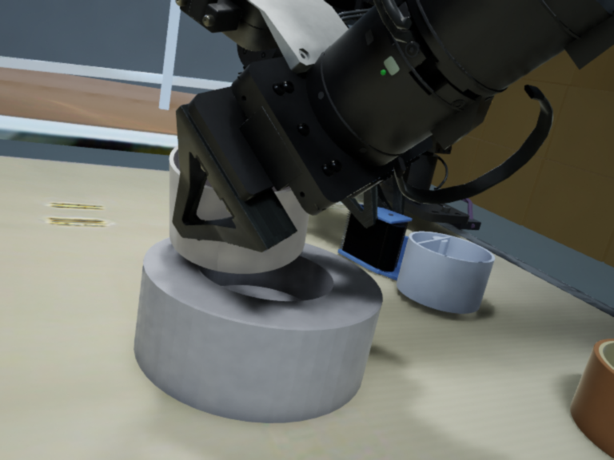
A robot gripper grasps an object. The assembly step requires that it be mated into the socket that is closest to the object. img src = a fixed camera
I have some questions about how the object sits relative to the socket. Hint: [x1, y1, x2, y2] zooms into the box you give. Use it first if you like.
[30, 80, 410, 460]
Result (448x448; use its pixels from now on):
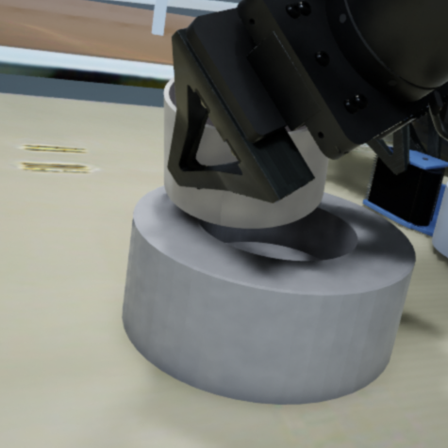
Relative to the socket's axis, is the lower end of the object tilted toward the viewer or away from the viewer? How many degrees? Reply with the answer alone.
Away, 14°
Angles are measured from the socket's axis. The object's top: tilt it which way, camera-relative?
Away from the camera.
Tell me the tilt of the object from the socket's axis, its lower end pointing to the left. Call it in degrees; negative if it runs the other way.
-4
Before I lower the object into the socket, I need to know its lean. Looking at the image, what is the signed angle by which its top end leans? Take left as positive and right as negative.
4°
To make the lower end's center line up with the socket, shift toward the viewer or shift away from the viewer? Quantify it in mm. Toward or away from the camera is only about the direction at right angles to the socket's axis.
Toward, 12 mm
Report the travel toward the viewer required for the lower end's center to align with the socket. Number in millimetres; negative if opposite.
12
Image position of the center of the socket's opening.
(278,224)
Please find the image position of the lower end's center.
(245,181)
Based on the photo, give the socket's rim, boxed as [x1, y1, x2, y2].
[197, 194, 357, 260]
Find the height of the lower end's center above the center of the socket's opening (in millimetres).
15 mm
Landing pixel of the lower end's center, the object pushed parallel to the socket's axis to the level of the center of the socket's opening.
(240,209)
